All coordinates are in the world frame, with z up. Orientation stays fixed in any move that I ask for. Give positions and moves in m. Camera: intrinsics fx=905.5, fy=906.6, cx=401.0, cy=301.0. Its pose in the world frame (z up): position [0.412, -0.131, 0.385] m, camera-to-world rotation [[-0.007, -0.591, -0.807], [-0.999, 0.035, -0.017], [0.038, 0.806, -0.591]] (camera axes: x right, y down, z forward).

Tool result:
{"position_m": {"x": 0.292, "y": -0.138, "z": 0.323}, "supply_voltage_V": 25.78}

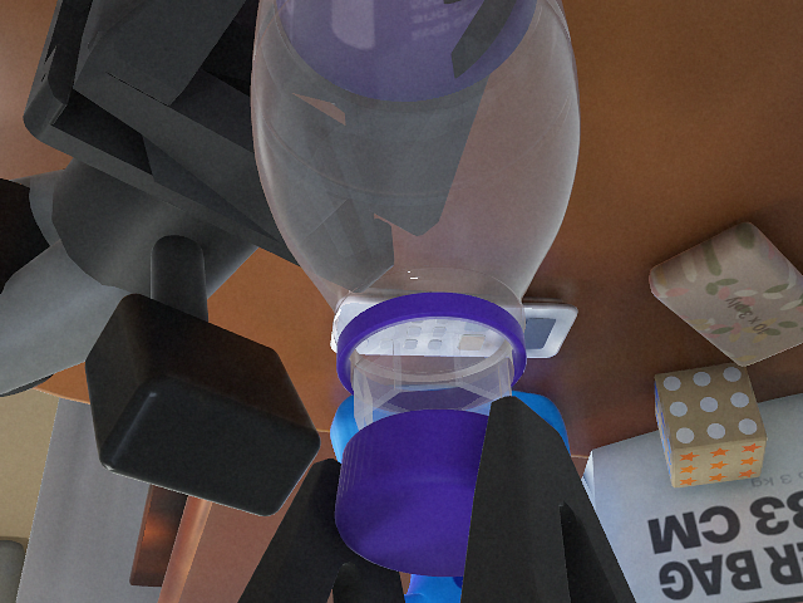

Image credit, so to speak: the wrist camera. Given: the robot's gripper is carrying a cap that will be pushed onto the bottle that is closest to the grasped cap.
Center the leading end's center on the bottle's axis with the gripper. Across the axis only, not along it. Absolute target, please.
{"x": 0.296, "y": -0.137, "z": 0.323}
